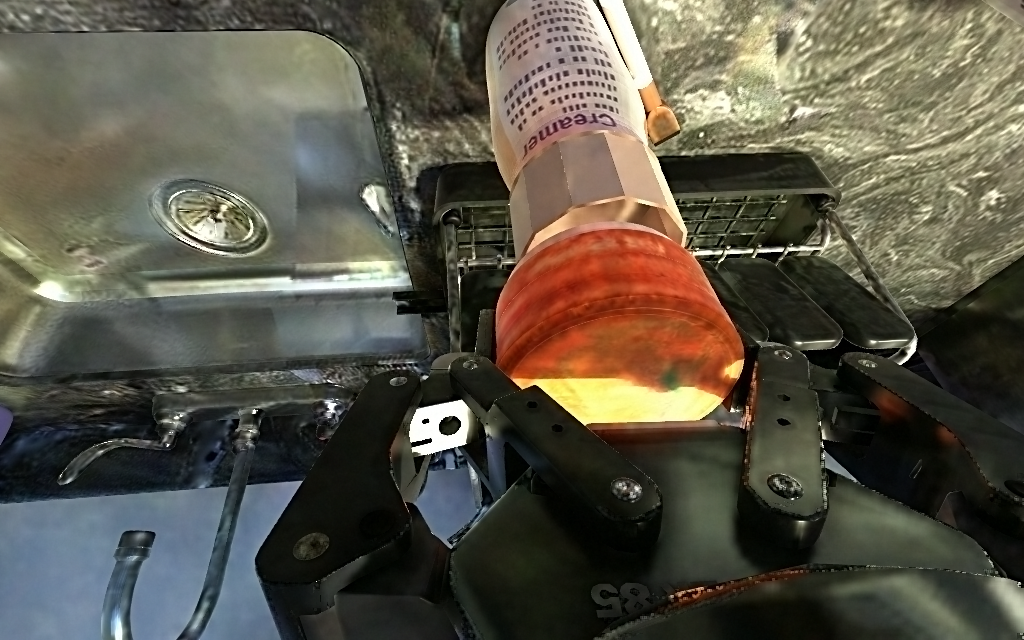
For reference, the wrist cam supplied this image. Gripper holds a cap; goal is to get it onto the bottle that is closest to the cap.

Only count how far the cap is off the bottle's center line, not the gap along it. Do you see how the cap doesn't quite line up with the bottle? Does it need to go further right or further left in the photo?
It needs to go further right.
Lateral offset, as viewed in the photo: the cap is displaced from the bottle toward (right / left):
Left
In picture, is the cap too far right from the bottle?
No
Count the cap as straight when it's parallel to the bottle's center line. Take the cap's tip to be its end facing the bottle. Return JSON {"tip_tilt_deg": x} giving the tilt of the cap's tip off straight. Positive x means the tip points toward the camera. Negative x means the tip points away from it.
{"tip_tilt_deg": -11}
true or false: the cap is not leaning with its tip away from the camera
false
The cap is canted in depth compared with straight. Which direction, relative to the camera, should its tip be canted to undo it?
Toward the camera
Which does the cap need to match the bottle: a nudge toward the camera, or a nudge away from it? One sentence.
It needs a nudge away from the camera.
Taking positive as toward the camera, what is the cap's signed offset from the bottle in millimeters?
+4.4 mm
